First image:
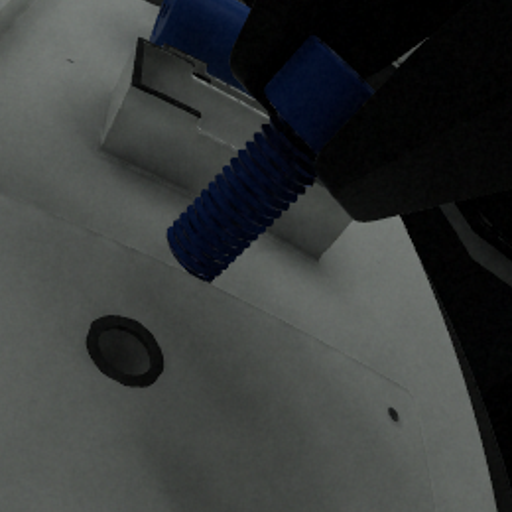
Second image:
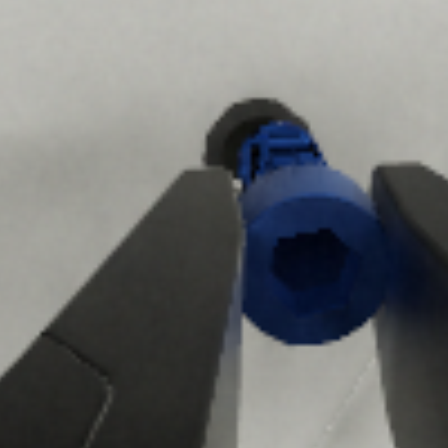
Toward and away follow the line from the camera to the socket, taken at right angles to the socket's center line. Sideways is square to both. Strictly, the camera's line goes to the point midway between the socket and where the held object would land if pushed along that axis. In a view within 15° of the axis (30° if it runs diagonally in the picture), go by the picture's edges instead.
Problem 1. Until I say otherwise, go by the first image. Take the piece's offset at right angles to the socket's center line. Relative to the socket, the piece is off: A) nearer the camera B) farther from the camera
A
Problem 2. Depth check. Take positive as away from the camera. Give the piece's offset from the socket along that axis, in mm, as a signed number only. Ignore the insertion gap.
-2
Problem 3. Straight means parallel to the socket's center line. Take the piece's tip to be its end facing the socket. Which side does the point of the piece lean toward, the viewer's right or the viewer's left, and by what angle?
The viewer's left, 8.1°
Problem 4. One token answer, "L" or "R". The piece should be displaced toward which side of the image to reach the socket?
R
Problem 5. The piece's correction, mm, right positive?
1 mm
